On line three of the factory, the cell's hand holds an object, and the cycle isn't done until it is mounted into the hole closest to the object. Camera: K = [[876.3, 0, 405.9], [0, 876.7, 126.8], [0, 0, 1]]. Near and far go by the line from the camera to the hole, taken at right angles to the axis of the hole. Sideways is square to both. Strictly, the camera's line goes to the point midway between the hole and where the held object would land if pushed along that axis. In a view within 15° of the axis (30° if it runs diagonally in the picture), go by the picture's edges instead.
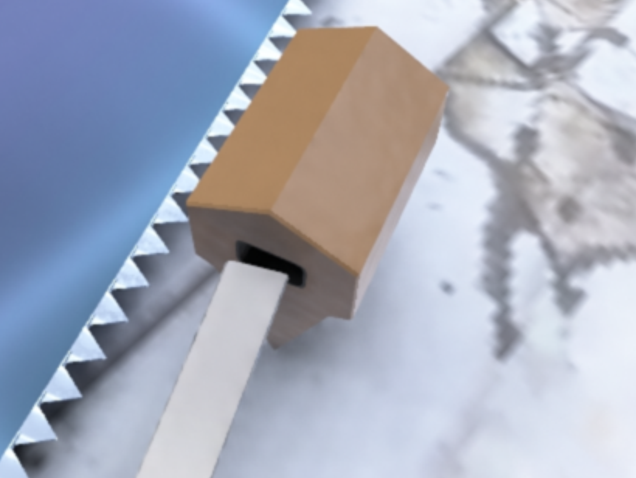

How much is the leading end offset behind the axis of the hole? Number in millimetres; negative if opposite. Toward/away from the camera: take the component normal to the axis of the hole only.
-6
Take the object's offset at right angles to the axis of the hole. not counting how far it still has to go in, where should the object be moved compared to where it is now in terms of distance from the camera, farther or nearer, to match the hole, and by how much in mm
farther, 6 mm
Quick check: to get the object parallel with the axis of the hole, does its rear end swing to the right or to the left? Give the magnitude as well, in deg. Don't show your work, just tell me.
left, 7.2°
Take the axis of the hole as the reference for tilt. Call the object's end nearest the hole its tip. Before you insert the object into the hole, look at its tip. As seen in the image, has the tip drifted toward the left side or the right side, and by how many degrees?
The left side, 7.2 degrees
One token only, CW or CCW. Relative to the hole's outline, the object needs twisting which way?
CCW
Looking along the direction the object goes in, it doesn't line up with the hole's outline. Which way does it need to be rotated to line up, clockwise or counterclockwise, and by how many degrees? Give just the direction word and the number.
counterclockwise 8.1
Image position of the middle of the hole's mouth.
(270, 264)
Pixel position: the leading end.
(257, 271)
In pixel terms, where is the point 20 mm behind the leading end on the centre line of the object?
(207, 397)
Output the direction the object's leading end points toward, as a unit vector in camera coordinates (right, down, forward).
[0.26, -0.80, 0.54]
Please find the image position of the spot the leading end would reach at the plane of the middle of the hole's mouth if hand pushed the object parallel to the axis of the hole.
(271, 247)
